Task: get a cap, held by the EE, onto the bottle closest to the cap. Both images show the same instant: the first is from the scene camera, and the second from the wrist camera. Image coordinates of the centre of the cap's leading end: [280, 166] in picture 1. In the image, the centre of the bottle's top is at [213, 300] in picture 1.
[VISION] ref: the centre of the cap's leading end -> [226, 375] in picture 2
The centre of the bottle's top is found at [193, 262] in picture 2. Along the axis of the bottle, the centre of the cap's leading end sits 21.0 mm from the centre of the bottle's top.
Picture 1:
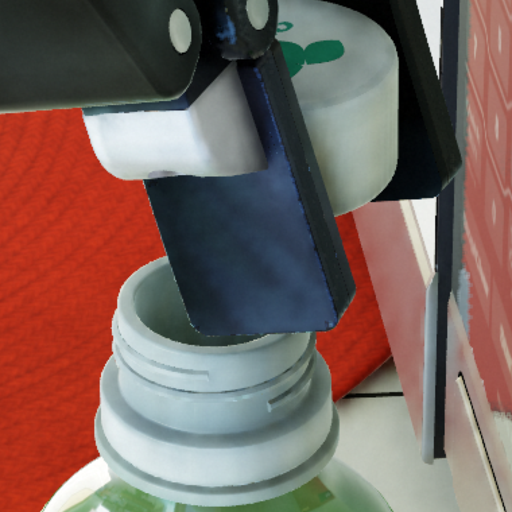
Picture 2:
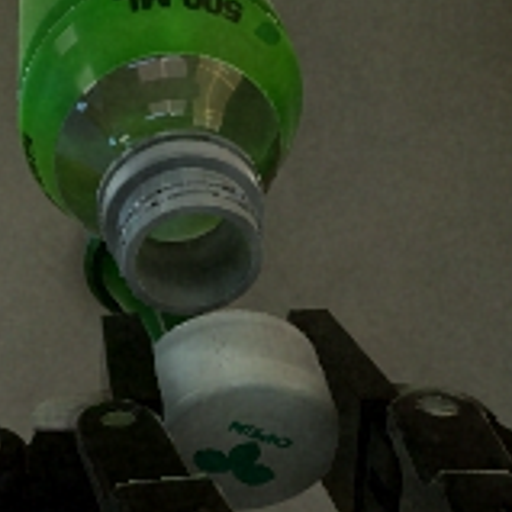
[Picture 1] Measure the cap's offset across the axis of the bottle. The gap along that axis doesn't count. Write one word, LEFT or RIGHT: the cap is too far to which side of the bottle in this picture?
RIGHT
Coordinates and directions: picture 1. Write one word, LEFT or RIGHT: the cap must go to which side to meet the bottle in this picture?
LEFT
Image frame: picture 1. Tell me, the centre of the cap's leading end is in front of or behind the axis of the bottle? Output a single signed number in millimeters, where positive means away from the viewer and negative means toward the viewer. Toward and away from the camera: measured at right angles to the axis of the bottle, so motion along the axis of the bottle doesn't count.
-0.6
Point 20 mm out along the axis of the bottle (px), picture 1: [213, 170]
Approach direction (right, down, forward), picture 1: [0.04, 0.83, 0.55]
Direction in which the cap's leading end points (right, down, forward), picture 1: [0.04, 0.84, 0.55]
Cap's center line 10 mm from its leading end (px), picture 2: [237, 418]
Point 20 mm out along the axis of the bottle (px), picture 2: [210, 335]
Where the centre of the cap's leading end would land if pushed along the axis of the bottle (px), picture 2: [207, 297]
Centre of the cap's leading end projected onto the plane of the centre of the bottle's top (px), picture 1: [279, 302]
